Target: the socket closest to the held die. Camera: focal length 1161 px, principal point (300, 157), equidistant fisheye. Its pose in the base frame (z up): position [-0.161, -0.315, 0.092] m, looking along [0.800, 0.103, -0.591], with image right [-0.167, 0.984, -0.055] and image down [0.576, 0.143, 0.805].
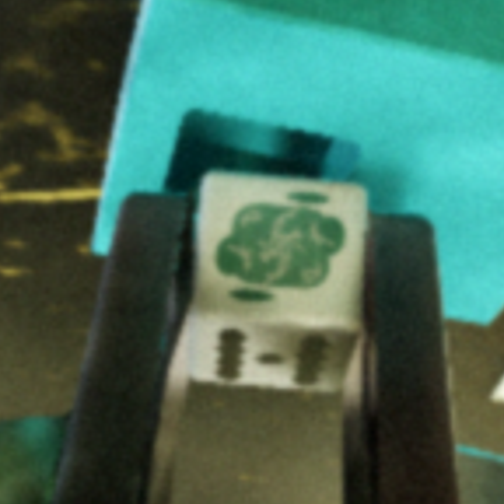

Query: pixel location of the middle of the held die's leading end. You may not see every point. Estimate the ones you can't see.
(280, 213)
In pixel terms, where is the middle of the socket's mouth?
(256, 176)
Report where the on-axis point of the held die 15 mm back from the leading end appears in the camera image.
(272, 348)
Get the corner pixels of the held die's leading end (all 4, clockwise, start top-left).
(203, 163), (370, 178), (348, 256), (199, 243)
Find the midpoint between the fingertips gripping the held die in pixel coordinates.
(275, 262)
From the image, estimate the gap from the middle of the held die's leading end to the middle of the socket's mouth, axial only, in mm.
3 mm
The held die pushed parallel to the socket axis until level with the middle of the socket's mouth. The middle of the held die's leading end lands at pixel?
(282, 188)
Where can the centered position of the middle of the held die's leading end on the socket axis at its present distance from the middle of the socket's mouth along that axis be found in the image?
(253, 201)
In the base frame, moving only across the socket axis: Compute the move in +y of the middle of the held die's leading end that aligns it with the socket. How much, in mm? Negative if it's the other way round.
-3
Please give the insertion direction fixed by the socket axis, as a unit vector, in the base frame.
[0.00, 0.00, -1.00]
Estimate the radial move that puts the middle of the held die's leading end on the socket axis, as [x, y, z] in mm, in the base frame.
[-1.5, -2.9, 0.0]
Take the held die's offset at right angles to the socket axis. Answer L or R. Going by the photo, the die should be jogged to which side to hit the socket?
L
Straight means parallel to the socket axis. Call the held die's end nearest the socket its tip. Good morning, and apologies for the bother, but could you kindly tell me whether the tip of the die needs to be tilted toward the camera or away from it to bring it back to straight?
Away
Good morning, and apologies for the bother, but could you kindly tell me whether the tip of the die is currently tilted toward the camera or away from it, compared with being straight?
Toward
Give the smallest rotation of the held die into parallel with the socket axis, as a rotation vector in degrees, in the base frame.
[1, -3, 0]
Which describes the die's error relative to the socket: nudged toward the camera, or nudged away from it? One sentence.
It's nudged away from the camera.
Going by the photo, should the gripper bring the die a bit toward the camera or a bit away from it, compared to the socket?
A bit toward the camera, 2 mm.
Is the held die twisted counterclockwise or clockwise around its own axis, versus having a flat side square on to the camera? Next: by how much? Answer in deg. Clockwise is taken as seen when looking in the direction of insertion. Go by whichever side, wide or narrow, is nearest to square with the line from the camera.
Clockwise, 3 deg
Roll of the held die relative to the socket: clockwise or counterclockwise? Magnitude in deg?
Counterclockwise, 9 deg
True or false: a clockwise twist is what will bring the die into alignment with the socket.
True
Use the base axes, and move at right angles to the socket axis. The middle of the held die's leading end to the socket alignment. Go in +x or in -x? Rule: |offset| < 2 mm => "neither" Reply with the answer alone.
neither
